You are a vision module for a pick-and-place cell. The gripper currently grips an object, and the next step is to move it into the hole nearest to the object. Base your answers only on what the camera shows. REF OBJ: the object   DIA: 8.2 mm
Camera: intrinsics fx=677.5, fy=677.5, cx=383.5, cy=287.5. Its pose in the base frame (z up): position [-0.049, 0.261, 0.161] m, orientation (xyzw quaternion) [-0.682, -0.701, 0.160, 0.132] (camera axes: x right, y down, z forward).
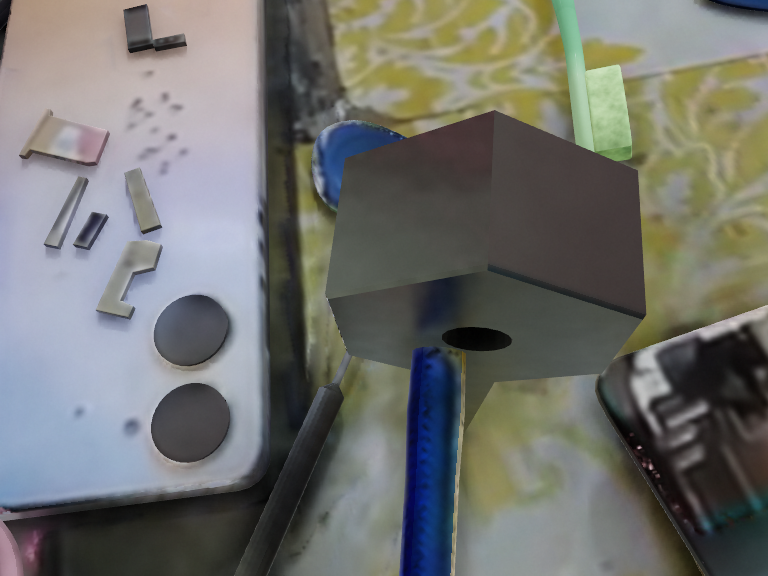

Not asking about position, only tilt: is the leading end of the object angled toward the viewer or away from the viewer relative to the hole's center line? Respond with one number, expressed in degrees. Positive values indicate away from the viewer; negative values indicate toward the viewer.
-5
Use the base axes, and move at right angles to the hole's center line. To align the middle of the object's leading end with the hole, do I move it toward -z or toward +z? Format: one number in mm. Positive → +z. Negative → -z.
3.6
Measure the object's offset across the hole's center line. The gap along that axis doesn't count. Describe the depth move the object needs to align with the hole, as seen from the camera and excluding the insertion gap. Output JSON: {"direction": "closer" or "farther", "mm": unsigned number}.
{"direction": "closer", "mm": 3.4}
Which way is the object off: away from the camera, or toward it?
away
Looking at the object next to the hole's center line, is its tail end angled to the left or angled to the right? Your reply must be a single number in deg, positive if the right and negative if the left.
1
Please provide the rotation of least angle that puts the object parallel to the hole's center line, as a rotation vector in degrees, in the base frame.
[0, -5, -1]
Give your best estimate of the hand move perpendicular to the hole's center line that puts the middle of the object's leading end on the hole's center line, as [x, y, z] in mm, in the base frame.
[0.3, 5.1, 3.6]
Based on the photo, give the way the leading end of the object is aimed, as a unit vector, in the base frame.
[-1.00, 0.05, 0.08]
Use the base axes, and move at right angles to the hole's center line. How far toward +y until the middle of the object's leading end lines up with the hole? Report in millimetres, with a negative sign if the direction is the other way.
5.1
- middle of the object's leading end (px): (439,353)
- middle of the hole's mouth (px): (476,339)
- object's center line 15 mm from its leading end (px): (433,457)
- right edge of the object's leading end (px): (466,354)
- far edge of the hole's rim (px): (475,351)
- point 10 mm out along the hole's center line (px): (473,408)
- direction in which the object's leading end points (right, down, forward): [0.08, -0.94, 0.33]
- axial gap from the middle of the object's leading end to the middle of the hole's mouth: 1.3 mm
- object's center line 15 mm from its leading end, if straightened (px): (431,455)
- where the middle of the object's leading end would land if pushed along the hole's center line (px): (439,344)
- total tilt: 5°
